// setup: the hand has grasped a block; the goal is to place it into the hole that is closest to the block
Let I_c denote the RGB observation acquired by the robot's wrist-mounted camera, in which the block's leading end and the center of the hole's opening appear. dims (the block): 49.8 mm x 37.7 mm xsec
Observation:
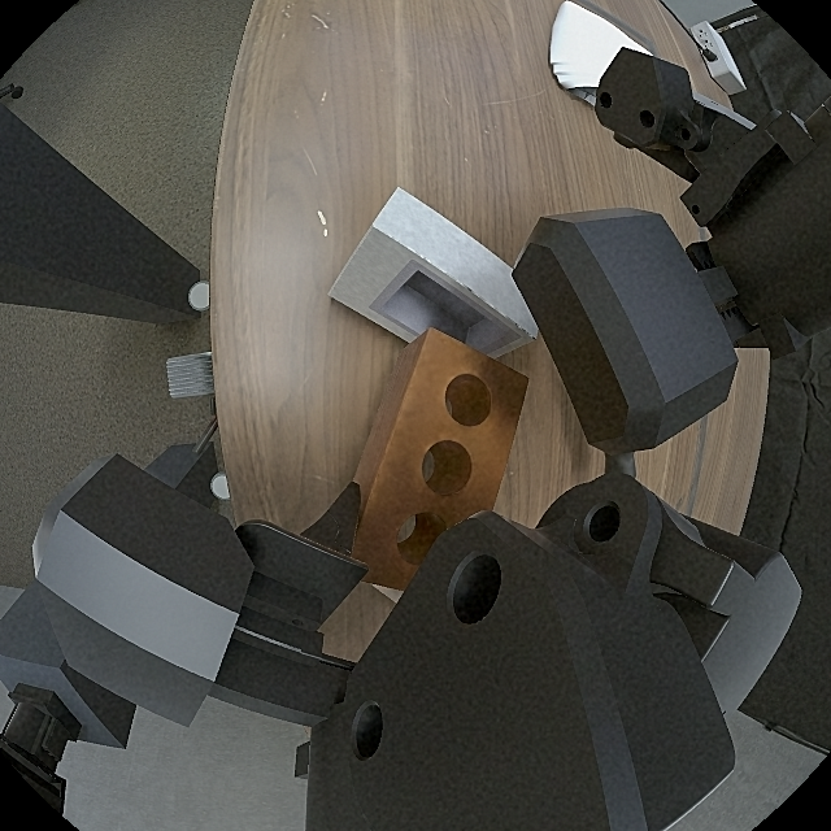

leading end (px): (462, 362)
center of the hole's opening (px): (441, 320)
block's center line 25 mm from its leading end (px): (446, 414)
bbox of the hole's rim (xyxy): [379, 269, 509, 359]
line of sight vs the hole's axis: 53.4°
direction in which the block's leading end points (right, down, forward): [0.32, -0.92, 0.21]
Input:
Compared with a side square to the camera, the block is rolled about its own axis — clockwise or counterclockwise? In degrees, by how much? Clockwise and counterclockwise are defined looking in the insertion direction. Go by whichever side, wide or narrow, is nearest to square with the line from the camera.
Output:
clockwise, 21.7°
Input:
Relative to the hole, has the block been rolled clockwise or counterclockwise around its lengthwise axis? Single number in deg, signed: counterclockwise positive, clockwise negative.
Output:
6.0
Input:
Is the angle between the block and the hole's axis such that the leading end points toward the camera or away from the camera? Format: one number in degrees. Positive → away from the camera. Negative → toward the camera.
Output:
-9.2
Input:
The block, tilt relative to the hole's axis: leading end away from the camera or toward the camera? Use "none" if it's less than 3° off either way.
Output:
toward
